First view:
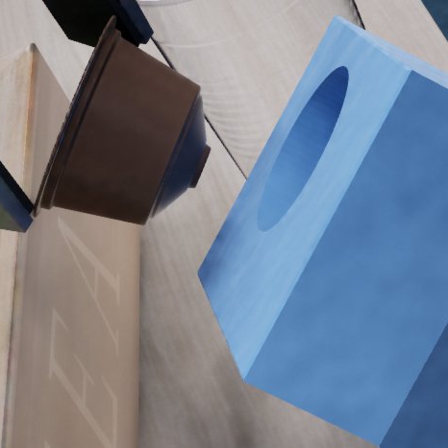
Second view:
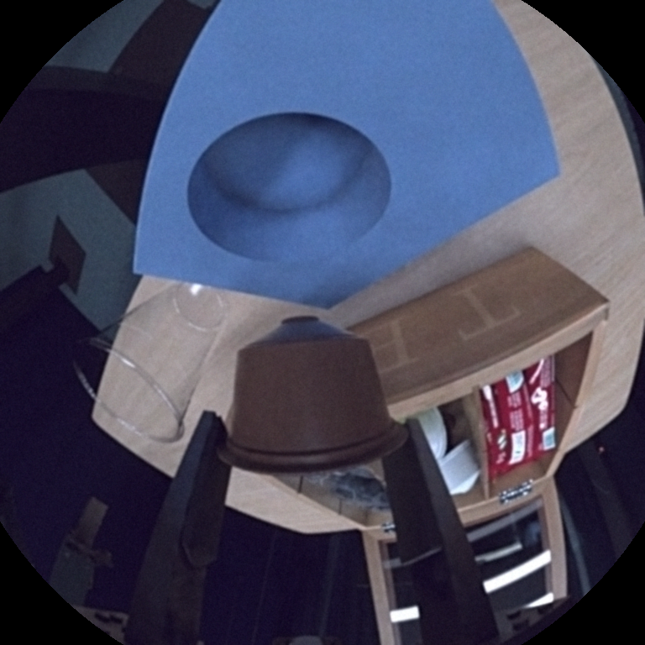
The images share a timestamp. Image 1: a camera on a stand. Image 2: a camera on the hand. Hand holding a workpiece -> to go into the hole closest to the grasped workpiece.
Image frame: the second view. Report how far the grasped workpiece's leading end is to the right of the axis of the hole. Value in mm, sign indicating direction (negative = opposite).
0.1

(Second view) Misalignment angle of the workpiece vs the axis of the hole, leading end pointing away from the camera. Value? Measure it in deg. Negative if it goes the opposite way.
-11

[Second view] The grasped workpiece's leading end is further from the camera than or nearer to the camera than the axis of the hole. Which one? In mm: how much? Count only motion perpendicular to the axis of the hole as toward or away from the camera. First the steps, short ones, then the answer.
The second view: leading end at (300, 319), hole at (290, 205)
The first view: leading end at (203, 168), hole at (302, 148)
Let g be the gap along the axis, d the offset away from the second view's camera, and s the offset to the right in the second view
s ≈ 0.1 mm
In the second view it looks 32.3 mm out along the axis: 0.69 g + 0.72 d = 32.3
In the first view it looks 19.8 mm out along the axis: 0.98 g + 0.18 d - 0.11 s = 19.8
Solving: g = 14.5 mm, d = 30.9 mm
Final answer: 30.9 mm further

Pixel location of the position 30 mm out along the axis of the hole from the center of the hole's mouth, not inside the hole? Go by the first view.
(192, 92)

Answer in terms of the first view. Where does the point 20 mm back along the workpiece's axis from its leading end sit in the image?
(129, 138)

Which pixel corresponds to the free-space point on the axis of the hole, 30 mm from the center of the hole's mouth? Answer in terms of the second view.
(301, 338)

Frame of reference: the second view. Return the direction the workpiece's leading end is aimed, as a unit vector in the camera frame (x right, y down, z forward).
[-0.10, -0.98, 0.16]

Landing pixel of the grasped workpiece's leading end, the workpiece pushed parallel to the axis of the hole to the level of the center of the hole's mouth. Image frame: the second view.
(296, 276)

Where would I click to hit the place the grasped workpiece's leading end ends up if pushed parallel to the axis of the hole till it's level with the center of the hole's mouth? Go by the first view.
(254, 193)

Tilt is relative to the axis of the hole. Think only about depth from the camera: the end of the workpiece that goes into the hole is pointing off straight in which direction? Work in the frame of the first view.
Toward the camera

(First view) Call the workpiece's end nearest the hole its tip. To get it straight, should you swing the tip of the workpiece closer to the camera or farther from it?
farther

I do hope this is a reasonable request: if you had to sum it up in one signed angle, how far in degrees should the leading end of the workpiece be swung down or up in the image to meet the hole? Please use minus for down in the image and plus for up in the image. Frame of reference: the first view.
-5°

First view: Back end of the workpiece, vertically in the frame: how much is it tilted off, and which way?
5°, down
